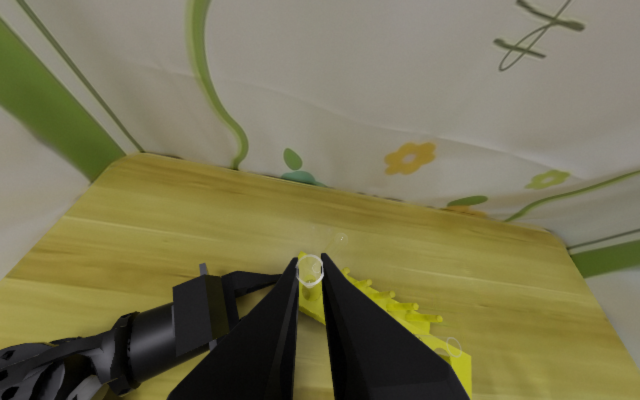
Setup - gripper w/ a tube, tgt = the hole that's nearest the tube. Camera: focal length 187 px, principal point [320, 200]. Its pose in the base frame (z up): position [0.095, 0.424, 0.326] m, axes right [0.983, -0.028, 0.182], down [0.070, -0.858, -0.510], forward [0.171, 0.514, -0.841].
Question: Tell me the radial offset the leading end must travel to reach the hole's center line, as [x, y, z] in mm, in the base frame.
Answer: [2.7, -8.5, 0.0]

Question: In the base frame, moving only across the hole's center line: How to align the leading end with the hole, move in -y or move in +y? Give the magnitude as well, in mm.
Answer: 9 mm -y

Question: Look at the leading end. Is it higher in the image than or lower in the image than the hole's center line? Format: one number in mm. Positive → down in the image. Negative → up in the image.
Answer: -8

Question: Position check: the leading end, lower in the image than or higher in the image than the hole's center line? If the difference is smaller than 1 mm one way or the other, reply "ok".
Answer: higher

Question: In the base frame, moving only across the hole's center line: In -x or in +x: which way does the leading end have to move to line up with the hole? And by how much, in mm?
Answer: 3 mm +x

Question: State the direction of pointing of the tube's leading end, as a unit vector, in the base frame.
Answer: [0.14, 0.09, -0.99]

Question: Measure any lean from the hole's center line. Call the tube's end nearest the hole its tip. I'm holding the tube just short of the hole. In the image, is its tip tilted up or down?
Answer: Up

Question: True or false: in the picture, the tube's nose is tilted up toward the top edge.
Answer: True

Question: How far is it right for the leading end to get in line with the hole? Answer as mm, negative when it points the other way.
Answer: +3

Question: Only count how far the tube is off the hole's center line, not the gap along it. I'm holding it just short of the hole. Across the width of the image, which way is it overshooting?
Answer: To the left.

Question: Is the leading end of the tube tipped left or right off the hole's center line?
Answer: right

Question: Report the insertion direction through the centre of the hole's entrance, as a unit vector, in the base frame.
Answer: [0.00, 0.00, -1.00]

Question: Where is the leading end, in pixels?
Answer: [309, 281]

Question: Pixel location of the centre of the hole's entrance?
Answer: [311, 290]

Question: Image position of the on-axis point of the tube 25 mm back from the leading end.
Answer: [309, 280]

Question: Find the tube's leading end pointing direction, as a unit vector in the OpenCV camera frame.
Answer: [-0.05, 0.44, 0.90]

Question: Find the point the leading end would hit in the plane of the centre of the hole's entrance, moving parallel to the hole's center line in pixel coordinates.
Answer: [309, 282]

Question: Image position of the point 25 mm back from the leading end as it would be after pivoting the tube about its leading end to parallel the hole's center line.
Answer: [313, 278]
